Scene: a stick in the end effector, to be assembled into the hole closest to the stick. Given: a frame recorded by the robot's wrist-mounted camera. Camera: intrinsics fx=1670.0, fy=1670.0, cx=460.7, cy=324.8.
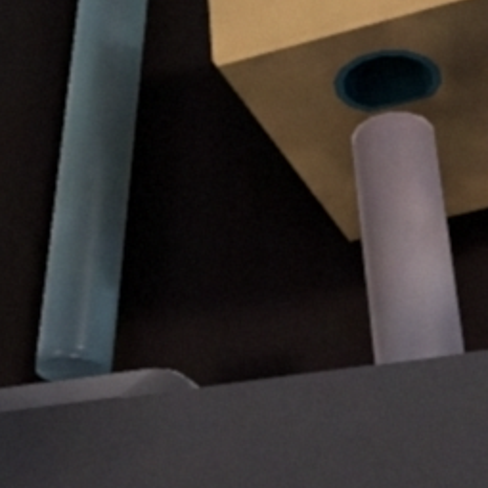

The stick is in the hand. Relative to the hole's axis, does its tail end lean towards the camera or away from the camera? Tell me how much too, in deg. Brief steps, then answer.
If it were straight, the stick would be seen about 58° from end-on
It's seen about 54° from end-on
Its tail end leans 58 - 54 = 4° towards the camera, so its leading end points away from the camera
So: towards, 4°
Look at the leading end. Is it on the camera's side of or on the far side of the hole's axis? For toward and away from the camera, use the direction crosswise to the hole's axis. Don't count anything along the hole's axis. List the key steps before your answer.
Leading end at (393, 137), hole at (387, 82)
Gap along the axis ≈ 7.2 mm
Pushed straight in, it lands at (385, 72)
Its miss has a component of 9.9 px towards the camera
Scale that way ≈ 6.07 px/mm
Offset = 9.9 / 6.07 = 1.6 mm
So: camera's side
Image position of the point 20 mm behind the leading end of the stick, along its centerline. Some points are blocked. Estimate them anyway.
(415, 325)
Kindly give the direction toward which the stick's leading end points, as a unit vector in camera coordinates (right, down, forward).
[-0.12, -0.87, 0.48]
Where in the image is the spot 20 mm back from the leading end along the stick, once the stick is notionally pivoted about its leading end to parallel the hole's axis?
(416, 331)
